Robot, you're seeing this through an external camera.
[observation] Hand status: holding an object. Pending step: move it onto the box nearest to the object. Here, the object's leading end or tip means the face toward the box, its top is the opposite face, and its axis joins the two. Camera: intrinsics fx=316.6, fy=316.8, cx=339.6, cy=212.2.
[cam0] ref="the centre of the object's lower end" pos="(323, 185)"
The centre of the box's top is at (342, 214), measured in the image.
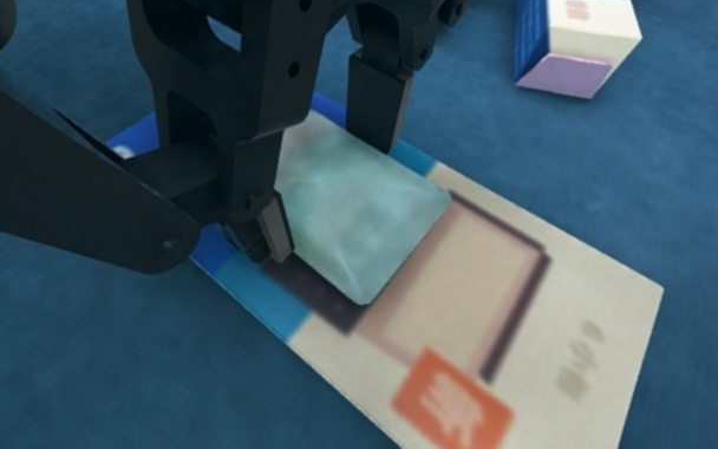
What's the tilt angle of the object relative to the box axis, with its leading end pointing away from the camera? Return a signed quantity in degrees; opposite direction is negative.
0

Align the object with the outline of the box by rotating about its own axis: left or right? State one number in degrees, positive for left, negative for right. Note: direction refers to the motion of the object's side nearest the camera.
-1

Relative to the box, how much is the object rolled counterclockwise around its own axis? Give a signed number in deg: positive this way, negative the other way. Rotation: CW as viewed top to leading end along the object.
-1

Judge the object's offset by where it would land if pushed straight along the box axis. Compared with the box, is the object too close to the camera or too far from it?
Too far

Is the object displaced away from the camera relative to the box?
Yes

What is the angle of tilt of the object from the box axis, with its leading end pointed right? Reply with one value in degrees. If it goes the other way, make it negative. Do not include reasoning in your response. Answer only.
0

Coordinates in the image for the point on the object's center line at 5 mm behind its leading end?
(323, 178)

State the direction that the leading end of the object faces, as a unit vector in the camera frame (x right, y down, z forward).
[-0.02, 0.49, 0.87]

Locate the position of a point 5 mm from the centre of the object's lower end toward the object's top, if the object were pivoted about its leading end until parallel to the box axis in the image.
(323, 178)

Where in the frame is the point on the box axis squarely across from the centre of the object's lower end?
(342, 209)

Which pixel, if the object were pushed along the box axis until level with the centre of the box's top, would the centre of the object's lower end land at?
(324, 191)

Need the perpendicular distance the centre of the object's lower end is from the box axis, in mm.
13 mm
